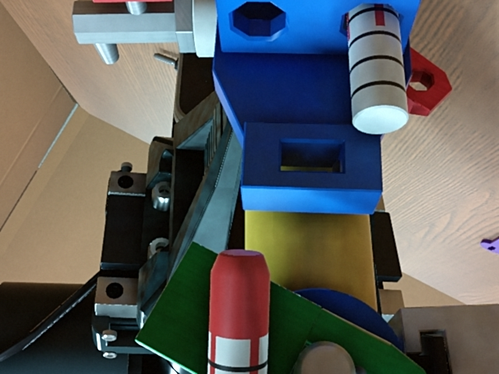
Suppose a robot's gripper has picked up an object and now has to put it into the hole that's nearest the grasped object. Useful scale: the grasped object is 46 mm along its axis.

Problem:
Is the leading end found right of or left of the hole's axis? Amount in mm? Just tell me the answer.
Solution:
1.5 mm left
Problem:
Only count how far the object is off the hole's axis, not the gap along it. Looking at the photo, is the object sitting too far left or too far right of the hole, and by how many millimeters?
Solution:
Too far left, 1.5 mm
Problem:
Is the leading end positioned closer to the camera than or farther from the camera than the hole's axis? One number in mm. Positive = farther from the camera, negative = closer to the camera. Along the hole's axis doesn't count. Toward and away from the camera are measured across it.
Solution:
-0.1
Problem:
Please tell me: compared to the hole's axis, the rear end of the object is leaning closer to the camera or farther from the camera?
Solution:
farther
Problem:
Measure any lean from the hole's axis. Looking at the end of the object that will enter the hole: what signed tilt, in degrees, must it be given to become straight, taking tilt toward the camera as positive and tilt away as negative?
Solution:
-26°
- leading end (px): x=241, y=252
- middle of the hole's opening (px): x=259, y=21
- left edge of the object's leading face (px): x=215, y=251
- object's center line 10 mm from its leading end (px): x=239, y=317
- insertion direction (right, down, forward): [0.03, -0.92, 0.40]
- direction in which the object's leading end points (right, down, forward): [0.03, -1.00, -0.04]
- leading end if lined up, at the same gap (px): x=251, y=253
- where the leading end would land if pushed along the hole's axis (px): x=250, y=21
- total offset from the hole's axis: 1.5 mm
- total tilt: 26°
